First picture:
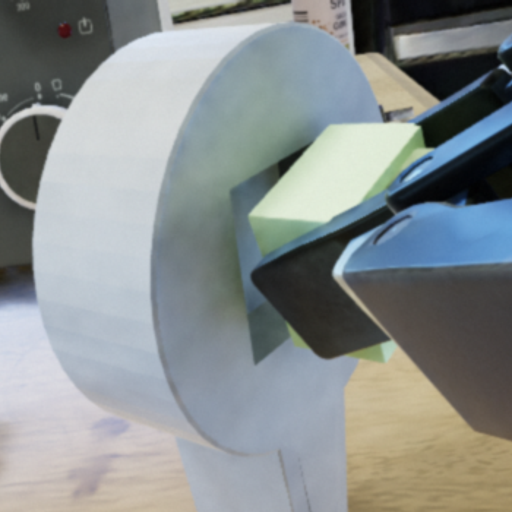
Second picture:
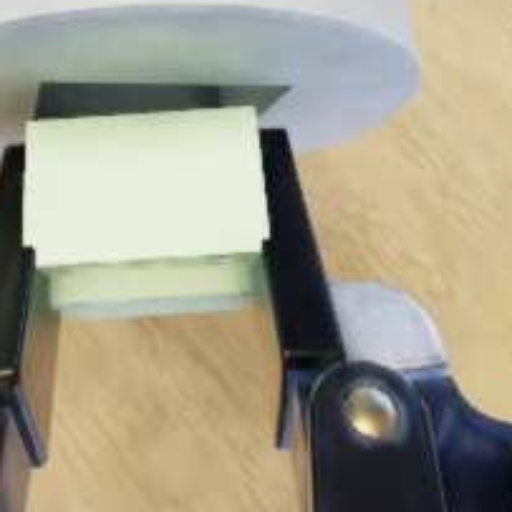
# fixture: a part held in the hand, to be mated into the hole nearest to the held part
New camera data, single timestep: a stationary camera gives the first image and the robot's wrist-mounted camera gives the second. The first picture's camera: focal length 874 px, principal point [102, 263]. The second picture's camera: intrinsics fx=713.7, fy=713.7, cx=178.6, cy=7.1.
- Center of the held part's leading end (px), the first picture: [312, 234]
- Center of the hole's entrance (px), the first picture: [294, 245]
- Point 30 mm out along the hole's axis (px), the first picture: [440, 263]
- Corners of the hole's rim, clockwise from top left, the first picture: [229, 189], [332, 130], [347, 290], [254, 366]
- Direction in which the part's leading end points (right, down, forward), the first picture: [-0.71, -0.09, 0.70]
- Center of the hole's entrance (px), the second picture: [148, 120]
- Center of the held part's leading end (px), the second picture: [148, 144]
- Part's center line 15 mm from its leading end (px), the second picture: [152, 243]
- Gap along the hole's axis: 5 mm
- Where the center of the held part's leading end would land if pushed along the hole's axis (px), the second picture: [146, 115]
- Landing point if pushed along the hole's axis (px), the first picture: [290, 232]
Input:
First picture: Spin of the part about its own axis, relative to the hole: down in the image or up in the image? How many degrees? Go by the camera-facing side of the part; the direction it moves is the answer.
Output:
14 deg down
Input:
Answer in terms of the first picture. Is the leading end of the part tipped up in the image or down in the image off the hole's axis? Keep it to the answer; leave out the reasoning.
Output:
Down
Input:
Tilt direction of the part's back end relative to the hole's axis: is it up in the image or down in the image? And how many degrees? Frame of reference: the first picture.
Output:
2 deg up
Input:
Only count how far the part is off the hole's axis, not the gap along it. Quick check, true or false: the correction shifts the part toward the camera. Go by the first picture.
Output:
False
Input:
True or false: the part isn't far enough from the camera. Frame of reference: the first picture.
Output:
True
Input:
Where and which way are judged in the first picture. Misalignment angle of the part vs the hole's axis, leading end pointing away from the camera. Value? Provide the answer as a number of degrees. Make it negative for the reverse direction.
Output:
1
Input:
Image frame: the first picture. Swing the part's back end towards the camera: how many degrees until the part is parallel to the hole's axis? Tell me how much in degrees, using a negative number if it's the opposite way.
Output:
-1
